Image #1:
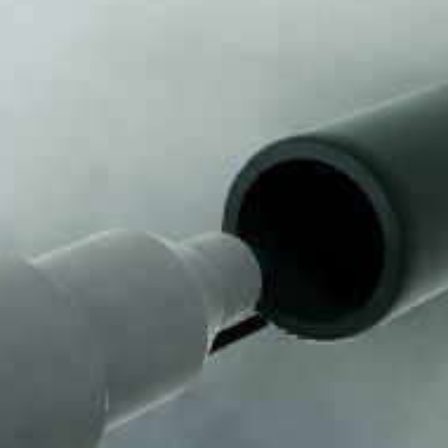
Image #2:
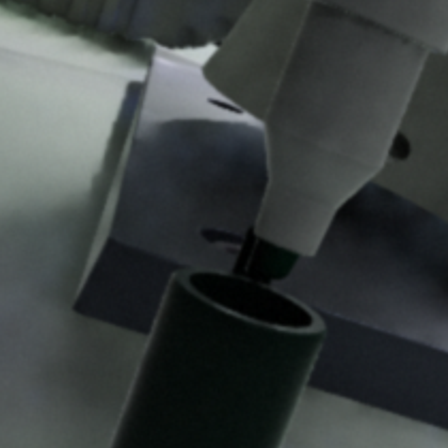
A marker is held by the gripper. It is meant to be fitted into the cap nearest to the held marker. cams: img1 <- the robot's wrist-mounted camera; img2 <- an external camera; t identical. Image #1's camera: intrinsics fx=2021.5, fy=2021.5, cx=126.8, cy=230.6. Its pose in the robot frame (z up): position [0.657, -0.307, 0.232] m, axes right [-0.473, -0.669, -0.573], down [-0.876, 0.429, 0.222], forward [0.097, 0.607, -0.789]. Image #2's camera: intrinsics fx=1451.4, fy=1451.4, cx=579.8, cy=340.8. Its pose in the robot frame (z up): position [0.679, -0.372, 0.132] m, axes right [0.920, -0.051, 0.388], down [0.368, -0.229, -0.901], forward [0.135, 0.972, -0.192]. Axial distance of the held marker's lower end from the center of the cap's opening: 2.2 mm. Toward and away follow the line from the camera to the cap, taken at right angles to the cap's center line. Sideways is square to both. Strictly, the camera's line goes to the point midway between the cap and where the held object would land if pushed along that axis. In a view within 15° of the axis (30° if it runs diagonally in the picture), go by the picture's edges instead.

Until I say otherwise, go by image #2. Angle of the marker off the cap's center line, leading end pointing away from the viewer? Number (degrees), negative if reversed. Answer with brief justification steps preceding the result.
If it were straight, the marker would be seen about 77° from end-on
It's seen about 81° from end-on
Its back end leans 81 - 77 = 4° away from the viewer, so its leading end points toward the viewer
=> -4
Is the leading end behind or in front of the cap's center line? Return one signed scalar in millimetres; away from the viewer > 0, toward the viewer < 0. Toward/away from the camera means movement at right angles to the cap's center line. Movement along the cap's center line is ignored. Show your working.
Image #2: leading end at (270, 277), cap at (251, 300)
Image #1: leading end at (256, 260), cap at (309, 241)
Let g be the gap along the axis, d the offset away from image #2's camera, and s the offset to the right in image #2
s ≈ 1.1 mm
In image #2 it looks 3.1 mm out along the axis: 0.97 g + 0.25 d = 3.1
In image #1 it looks 4.6 mm out along the axis: 0.55 g + 0.82 d + 0.14 s = 4.6
Solving: g = 2.2 mm, d = 4.0 mm
=> 4.0
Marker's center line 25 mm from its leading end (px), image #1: (59, 349)
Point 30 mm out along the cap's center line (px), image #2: (350, 40)
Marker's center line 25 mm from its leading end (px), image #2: (354, 66)
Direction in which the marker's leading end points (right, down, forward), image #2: [-0.39, 0.91, 0.12]
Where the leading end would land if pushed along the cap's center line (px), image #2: (263, 295)
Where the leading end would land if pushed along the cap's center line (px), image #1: (270, 254)
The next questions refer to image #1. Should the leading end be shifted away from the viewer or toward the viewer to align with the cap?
Toward
